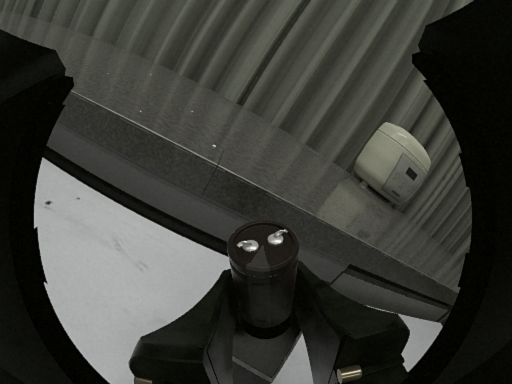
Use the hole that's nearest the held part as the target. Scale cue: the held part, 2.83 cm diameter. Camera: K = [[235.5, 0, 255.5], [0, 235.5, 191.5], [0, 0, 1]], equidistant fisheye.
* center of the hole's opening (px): [265, 313]
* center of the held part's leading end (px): [265, 305]
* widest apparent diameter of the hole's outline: 55 px
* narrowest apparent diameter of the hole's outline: 49 px
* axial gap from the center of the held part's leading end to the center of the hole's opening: 2.5 mm
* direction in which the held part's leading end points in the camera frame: [0.05, 0.84, 0.53]
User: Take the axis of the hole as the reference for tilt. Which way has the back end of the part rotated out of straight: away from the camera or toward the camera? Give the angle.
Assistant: Away from the camera, 7°
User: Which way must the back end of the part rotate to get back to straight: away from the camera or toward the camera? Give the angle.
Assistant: Toward the camera, 7°
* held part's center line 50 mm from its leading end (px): [262, 240]
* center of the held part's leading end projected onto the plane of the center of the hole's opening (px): [265, 307]
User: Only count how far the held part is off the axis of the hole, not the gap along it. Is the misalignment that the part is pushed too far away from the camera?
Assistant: Yes
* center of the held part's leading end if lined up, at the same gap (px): [265, 312]
